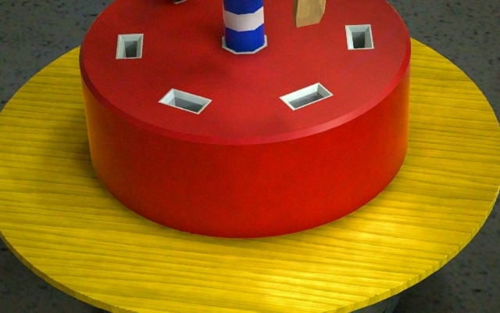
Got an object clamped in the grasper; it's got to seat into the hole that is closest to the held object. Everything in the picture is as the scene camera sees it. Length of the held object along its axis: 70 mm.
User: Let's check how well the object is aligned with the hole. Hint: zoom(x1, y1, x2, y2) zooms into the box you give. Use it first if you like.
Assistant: zoom(220, 0, 390, 170)
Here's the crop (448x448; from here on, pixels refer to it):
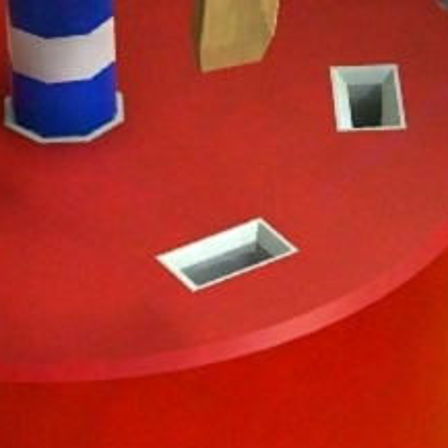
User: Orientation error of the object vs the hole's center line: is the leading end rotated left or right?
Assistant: left
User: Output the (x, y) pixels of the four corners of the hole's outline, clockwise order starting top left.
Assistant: (168, 258), (257, 225), (285, 249), (196, 283)
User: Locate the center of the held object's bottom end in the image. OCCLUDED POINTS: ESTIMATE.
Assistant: (228, 64)
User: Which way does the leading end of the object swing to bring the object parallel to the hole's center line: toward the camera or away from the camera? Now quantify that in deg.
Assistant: toward, 3°
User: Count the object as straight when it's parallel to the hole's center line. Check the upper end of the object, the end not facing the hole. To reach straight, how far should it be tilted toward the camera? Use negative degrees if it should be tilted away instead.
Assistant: -3°
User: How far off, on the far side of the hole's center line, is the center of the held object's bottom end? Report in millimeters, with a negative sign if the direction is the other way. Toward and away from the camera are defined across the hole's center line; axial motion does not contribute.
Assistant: 0.4
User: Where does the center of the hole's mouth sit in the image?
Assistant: (227, 254)
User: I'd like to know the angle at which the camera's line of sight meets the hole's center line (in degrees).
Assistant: 55°
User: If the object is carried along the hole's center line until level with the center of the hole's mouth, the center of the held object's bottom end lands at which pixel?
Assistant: (232, 252)
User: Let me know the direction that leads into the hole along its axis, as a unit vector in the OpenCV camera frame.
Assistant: [0.04, 0.80, 0.60]
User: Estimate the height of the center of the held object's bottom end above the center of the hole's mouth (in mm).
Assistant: 24.8 mm
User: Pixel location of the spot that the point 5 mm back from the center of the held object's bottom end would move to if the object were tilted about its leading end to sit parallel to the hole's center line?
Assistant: (227, 25)
